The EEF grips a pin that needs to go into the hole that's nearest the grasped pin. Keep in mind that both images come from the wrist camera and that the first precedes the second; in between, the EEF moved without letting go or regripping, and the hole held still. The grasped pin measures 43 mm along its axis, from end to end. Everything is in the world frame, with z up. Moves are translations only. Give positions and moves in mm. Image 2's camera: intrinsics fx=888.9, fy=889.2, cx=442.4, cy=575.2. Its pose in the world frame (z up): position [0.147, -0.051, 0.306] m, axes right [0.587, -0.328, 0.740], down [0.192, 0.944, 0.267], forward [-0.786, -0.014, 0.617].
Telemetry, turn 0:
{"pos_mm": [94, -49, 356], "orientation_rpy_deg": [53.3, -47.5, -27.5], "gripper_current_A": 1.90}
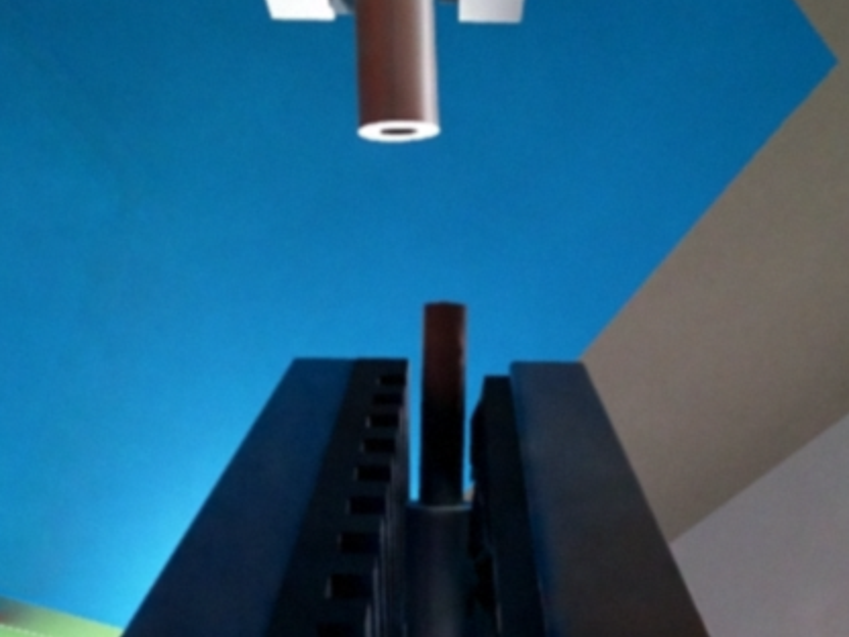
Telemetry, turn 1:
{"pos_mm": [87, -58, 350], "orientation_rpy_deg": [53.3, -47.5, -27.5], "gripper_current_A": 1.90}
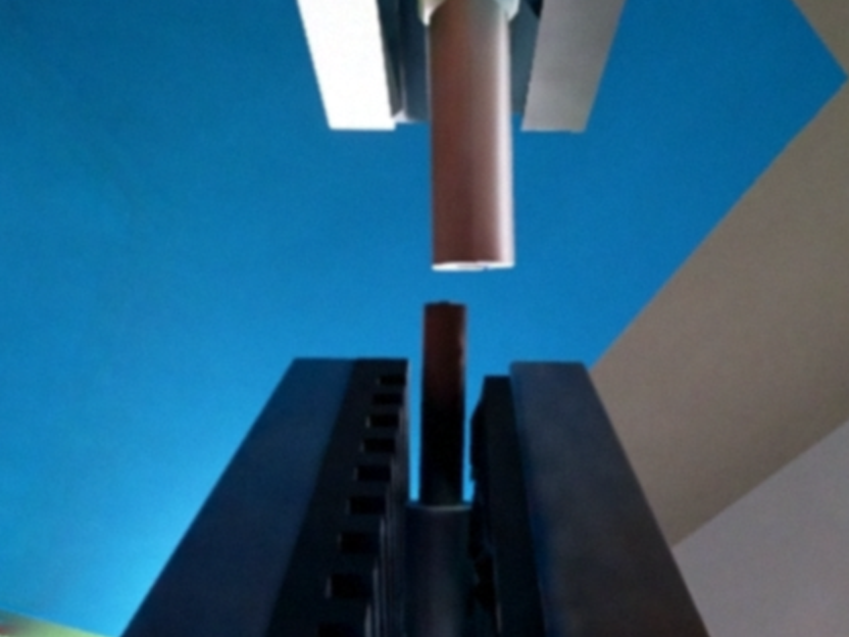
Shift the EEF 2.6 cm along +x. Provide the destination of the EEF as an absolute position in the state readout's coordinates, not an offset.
[113, -58, 350]

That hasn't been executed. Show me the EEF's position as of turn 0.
[94, -49, 356]
